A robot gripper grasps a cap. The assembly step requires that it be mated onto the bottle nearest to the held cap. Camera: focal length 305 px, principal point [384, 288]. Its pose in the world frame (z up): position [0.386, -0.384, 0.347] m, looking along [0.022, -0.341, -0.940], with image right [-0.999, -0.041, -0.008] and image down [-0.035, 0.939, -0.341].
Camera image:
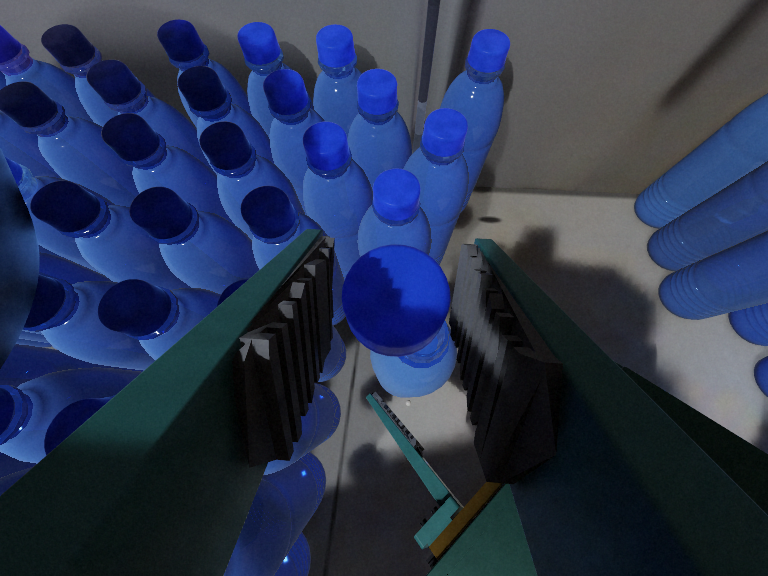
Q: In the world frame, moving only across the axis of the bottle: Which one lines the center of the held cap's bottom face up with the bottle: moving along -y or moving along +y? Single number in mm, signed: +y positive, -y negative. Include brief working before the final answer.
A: Move right ≈ 15.4 mm, along [-1.00, -0.04, 0.00]
Move down in the image ≈ -4.8 mm, along [-0.04, 1.00, 0.00]
y: 15.4 × -0.04 + -4.8 × 1.0 = -5.4 mm
=> -5.4
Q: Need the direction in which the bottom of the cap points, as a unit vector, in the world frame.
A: [-0.01, 0.01, -1.00]
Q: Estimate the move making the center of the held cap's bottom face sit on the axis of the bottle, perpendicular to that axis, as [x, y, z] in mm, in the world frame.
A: [-15.2, -5.5, 0.0]
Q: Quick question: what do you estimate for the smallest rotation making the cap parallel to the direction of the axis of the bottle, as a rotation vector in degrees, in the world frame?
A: [-1, 0, 0]
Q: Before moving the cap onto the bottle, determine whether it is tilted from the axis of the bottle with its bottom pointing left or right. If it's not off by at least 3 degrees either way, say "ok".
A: ok
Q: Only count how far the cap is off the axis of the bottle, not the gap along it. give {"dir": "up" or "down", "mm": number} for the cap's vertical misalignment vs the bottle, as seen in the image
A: {"dir": "down", "mm": 4.8}
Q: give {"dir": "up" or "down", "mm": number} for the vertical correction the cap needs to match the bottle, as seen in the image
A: {"dir": "up", "mm": 4.8}
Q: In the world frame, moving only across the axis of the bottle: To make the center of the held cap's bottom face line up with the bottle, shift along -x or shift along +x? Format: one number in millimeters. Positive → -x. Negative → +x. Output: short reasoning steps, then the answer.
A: Move right ≈ 15.4 mm, along [-1.00, -0.04, 0.00]
Move down in the image ≈ -4.8 mm, along [-0.04, 1.00, 0.00]
x: 15.4 × -1.0 + -4.8 × -0.04 = -15.2 mm
=> 15.2
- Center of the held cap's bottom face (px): [395, 306]
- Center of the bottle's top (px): [423, 331]
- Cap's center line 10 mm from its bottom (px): [395, 295]
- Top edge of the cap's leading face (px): [394, 262]
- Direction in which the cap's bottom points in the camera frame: [0.01, 0.35, 0.94]
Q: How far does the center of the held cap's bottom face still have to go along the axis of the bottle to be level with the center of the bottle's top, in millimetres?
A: Hard to tell from nearly end-on: roughly 46 to 62 mm. A side view would settle it.
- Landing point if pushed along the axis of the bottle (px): [391, 341]
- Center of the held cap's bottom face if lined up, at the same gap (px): [446, 291]
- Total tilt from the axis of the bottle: 1 degree
